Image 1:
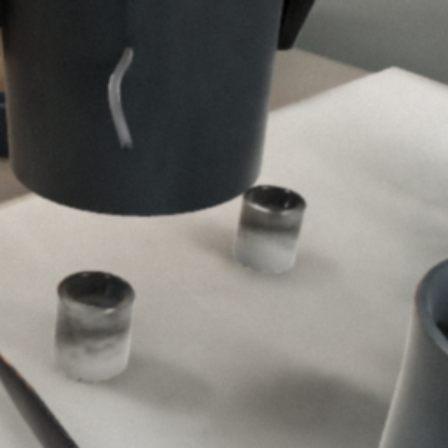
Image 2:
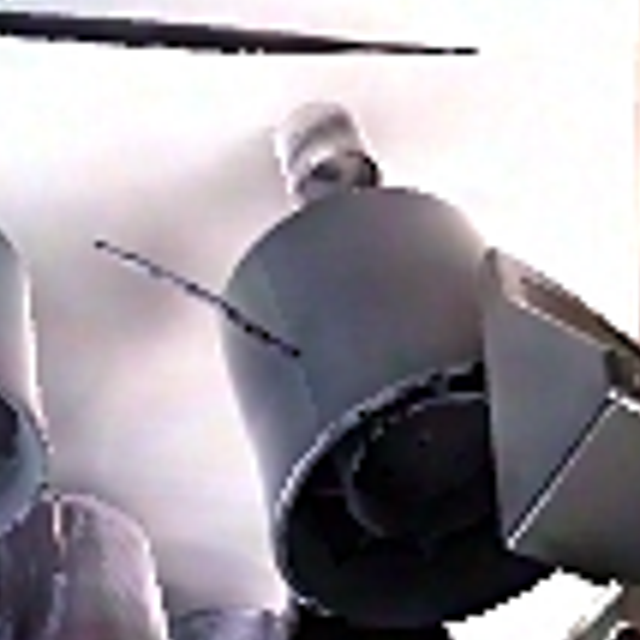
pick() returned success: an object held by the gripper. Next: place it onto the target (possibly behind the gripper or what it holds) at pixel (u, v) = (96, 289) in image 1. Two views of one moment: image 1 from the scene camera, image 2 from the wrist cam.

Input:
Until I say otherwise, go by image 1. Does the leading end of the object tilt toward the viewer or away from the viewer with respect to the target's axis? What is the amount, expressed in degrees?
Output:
away, 1 degree

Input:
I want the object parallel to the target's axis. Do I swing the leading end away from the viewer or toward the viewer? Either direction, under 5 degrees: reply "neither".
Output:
neither

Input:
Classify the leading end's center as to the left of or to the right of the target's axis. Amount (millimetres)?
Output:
right, 5 mm

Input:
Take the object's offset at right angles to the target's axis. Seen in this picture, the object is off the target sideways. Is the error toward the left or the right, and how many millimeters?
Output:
Toward the right, 5 mm

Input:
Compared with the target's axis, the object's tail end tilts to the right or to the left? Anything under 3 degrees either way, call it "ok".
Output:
left

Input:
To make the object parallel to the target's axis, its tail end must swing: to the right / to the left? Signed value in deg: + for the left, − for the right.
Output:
-4
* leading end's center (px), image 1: (135, 159)
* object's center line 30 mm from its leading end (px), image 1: (139, 15)
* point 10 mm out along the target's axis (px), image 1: (100, 250)
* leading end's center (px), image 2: (360, 312)
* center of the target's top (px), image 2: (338, 188)
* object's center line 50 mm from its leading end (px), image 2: (460, 507)
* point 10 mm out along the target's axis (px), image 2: (350, 217)
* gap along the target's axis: 32 mm
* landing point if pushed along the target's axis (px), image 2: (321, 207)
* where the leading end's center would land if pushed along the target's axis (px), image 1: (120, 291)

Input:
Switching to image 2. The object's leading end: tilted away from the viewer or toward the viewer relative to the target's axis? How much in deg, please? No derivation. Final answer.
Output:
away, 3 degrees

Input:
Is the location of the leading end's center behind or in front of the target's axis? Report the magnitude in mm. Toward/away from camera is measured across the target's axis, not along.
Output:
behind, 3 mm

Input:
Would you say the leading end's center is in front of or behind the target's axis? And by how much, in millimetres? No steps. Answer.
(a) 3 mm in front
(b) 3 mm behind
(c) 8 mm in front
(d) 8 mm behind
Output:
b
